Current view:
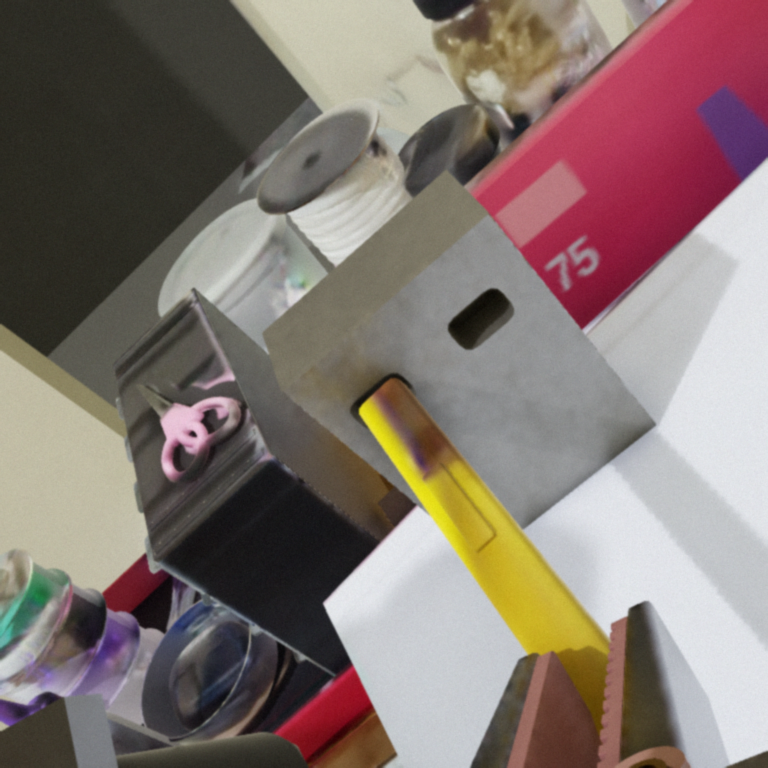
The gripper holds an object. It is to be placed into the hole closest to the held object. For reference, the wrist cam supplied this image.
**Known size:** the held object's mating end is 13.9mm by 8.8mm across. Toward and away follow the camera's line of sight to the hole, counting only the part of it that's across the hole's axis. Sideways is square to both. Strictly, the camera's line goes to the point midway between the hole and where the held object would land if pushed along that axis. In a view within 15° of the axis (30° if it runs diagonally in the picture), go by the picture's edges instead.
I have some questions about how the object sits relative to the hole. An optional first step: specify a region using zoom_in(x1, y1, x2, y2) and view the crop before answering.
zoom_in(250, 330, 490, 570)
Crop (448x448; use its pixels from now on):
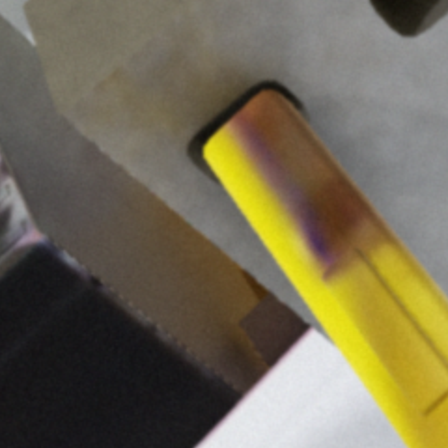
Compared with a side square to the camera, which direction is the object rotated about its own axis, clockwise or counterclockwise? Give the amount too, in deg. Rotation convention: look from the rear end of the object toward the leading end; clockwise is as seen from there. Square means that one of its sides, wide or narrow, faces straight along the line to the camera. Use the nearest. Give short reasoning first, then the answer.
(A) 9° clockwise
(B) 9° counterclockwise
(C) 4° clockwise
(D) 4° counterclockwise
Across its leading end, its midline runs from (211,157) to (277,93)
Square to the camera, that would run from (207,153) to (281,97)
So it's rolled about 9° counterclockwise
Answer: B
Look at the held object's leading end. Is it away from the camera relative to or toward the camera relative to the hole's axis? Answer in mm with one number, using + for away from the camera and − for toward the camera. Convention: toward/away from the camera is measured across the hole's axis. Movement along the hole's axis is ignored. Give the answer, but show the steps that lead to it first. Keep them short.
Leading end at (244,125), hole at (249,134)
Gap along the axis ≈ 2.6 mm
Pushed straight in, it lands at (239,115)
Its miss has a component of 21.4 px toward the camera
Scale that way ≈ 5.69 px/mm
Offset = 21.4 / 5.69 = 3.8 mm
Answer: -3.8
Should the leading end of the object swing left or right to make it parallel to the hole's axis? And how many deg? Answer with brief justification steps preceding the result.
Leading end at (244,125)
50 mm back along its center line: (419,358)
If it were straight, that would be at (359,359)
The difference has a component of 54.0 px right
At about 8.65 px/mm, that's 54.0 / 8.65 = 6.2 mm
Its rear end leans asin(6.2 / 50) = 7° that way, so its leading end points left
Answer: 7° right
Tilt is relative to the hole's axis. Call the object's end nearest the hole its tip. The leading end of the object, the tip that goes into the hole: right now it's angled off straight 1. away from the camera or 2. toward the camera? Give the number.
2
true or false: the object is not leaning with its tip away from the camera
true
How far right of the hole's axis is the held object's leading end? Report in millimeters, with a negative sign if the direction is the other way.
0.0
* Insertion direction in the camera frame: [-0.27, -0.52, 0.81]
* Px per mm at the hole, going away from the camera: 5.6
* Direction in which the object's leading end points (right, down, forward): [-0.41, -0.53, 0.74]
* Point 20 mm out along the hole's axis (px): (289,216)
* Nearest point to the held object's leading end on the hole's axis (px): (253,144)
